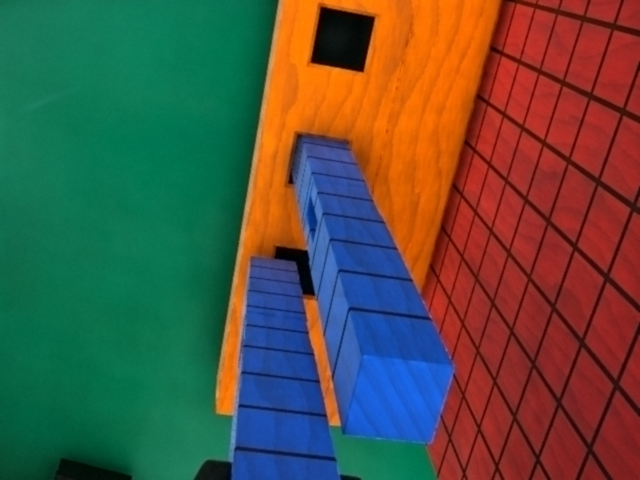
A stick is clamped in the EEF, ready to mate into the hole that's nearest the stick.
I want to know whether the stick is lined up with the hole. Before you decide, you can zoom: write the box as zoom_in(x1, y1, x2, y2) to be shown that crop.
zoom_in(150, 180, 390, 420)
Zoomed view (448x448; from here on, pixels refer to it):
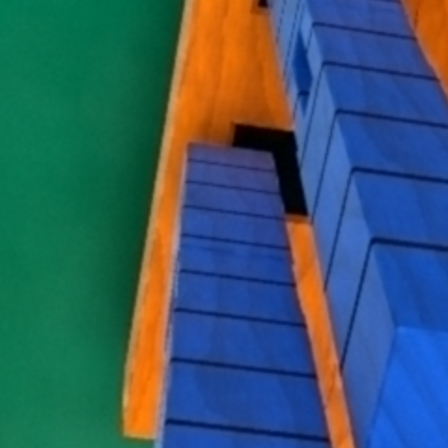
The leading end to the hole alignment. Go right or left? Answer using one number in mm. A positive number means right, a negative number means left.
8
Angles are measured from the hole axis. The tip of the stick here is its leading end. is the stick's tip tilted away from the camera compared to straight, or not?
yes
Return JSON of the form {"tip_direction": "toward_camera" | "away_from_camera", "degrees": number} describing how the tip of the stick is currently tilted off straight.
{"tip_direction": "away_from_camera", "degrees": 12.6}
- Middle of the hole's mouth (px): (273, 173)
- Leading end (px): (224, 187)
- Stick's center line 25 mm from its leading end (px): (225, 228)
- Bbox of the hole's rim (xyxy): [217, 122, 330, 222]
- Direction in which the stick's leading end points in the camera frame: [-0.08, -0.18, 0.98]
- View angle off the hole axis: 26.0°
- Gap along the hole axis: 4 mm
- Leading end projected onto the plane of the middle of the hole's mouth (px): (223, 176)
